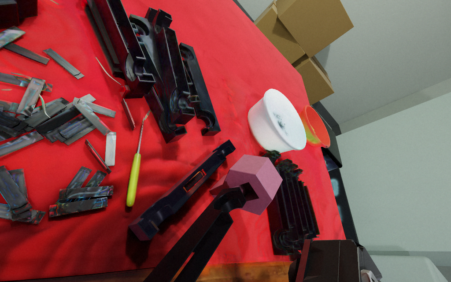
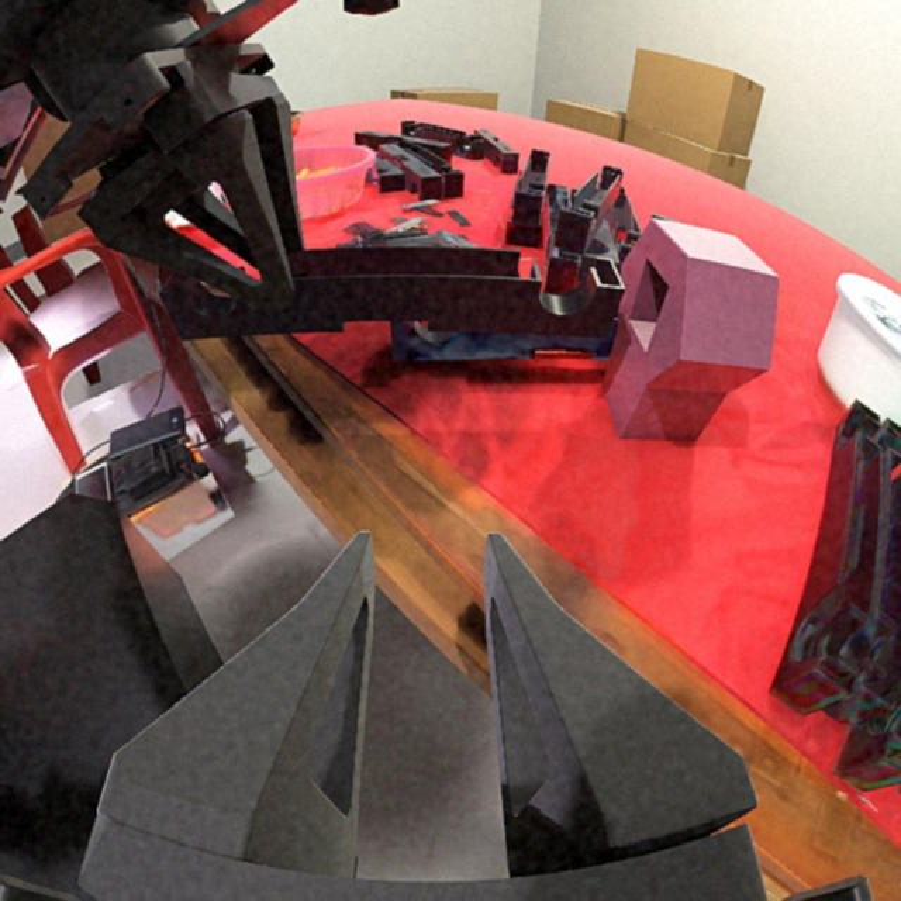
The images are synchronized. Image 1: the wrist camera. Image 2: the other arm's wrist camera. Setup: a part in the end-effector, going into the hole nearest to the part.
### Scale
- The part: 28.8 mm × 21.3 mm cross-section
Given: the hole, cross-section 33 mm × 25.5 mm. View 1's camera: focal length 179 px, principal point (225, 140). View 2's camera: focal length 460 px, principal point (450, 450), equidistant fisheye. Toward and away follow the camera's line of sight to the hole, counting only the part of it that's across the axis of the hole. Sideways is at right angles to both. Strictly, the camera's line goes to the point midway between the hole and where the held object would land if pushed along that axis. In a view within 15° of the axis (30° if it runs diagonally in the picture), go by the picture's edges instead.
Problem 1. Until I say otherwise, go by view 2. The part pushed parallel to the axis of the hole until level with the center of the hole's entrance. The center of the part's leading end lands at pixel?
(638, 302)

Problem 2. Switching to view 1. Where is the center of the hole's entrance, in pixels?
(244, 192)

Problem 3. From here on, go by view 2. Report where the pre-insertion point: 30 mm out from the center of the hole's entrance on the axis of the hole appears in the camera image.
(581, 297)

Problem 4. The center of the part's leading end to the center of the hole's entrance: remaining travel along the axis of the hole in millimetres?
14.3 mm

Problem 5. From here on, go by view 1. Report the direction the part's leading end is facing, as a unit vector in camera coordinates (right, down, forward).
[0.51, -0.40, 0.76]

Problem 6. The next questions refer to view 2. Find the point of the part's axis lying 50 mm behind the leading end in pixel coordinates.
(496, 290)

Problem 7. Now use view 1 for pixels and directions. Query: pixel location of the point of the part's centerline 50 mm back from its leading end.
(212, 223)

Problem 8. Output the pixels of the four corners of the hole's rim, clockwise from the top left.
(231, 187), (248, 182), (259, 198), (241, 202)

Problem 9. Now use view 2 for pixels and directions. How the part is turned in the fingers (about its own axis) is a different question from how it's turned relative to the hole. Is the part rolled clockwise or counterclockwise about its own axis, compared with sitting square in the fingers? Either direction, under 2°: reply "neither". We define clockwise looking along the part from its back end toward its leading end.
Clockwise

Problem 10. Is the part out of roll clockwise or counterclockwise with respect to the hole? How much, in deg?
Clockwise, 9°

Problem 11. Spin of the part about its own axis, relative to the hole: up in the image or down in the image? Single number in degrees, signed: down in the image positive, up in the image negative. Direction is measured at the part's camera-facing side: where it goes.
9

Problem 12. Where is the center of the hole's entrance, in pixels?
(647, 304)

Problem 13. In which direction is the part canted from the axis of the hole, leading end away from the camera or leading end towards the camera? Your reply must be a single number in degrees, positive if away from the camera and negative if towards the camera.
1

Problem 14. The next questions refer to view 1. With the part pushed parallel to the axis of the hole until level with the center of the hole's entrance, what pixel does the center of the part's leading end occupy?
(239, 188)

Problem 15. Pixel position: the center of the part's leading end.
(234, 194)

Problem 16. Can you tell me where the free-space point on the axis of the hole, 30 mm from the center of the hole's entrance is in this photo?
(234, 207)

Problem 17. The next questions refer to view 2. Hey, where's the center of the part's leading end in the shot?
(609, 299)

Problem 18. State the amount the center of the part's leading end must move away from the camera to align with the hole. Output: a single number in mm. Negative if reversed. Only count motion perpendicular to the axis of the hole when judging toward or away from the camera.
-9.3

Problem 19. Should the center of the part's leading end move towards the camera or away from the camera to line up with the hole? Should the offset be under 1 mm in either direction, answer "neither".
Towards

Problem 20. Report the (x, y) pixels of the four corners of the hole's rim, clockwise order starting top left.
(646, 257), (669, 286), (645, 352), (628, 319)
